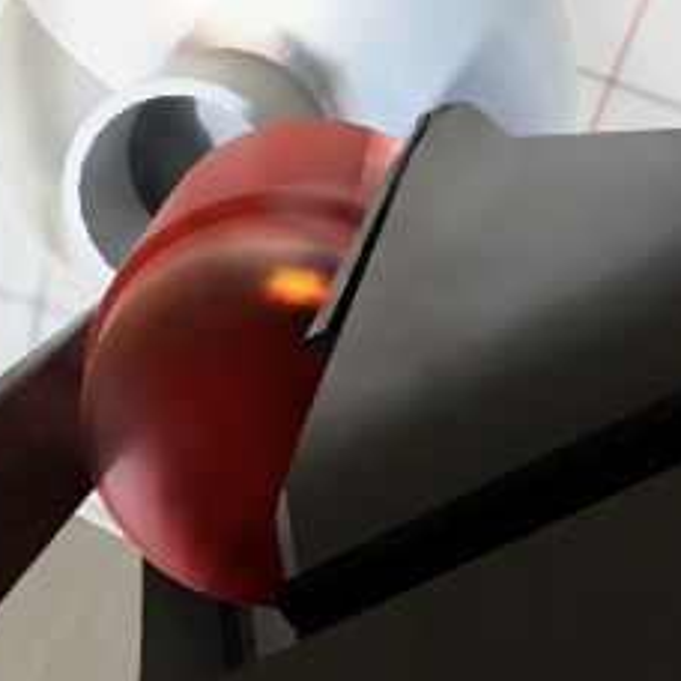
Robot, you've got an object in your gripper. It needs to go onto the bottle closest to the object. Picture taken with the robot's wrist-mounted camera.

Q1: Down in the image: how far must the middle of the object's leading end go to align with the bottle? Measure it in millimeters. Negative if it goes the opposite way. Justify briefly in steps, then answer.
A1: Leading end at (319, 275), bottle at (181, 199)
Gap along the axis ≈ 6.3 mm
Pushed straight on, it lands at (332, 251)
Its miss has a component of 44.2 px down in the image
Scale that way ≈ 10.72 px/mm
Offset = 44.2 / 10.72 = 4.1 mm
Answer: -4.1

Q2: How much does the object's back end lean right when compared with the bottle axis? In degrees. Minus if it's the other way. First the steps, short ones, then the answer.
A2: Leading end at (319, 275)
30 mm back along its center line: (272, 447)
If it were straight, that would be at (232, 434)
The difference has a component of 39.6 px right
At about 15.7 px/mm, that's 39.6 / 15.7 = 2.5 mm
Its back end leans asin(2.5 / 30) = 5° that way, so its leading end points left
Answer: 5

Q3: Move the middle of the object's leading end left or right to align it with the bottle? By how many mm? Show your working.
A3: Leading end at (319, 275), bottle at (181, 199)
Gap along the axis ≈ 6.3 mm
Pushed straight on, it lands at (332, 251)
Its miss has a component of 151.1 px right
Scale that way ≈ 10.95 px/mm
Offset = 151.1 / 10.95 = 13.8 mm
Answer: left, 13.8 mm
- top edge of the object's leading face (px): (319, 113)
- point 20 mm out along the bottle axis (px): (105, 273)
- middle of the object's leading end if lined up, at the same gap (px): (160, 220)
